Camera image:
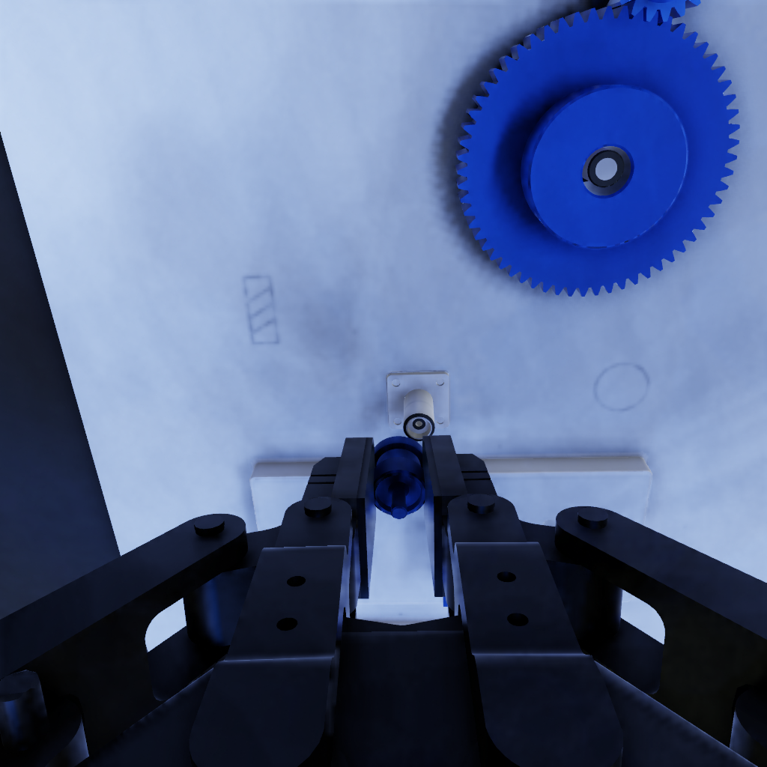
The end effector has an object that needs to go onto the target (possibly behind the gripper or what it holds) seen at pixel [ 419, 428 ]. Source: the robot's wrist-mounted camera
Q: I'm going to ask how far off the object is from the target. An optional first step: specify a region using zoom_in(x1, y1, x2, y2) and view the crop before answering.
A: zoom_in(300, 360, 470, 530)
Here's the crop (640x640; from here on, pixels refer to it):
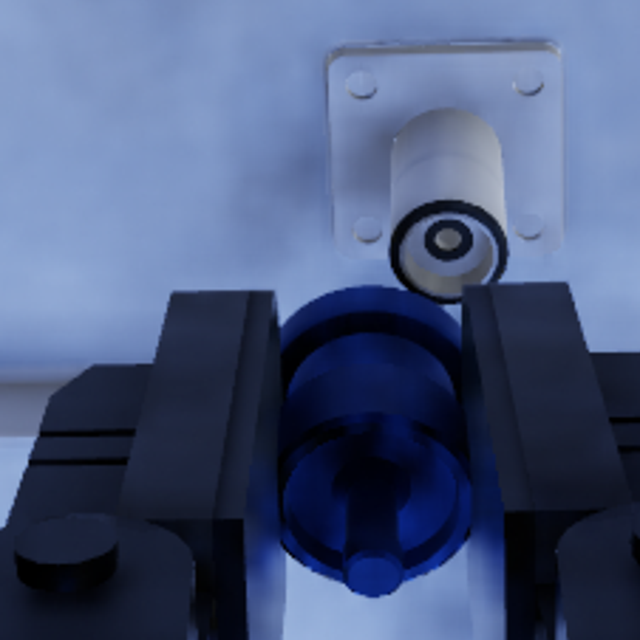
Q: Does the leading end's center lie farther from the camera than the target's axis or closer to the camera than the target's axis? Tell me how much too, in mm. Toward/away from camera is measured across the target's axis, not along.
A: 6.2 mm farther
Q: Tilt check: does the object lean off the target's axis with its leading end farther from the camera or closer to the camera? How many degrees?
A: 1° closer
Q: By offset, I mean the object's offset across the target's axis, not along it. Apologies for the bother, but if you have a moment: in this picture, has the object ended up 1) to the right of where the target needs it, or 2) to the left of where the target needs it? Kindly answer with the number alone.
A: 2
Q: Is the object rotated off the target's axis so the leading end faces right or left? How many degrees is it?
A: 1° left
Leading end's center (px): (371, 371)
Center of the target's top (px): (449, 255)
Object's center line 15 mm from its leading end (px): (371, 502)
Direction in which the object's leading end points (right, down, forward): [0.02, -0.45, 0.89]
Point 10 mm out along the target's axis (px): (450, 330)
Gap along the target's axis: 5.5 mm
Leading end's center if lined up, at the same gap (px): (449, 295)
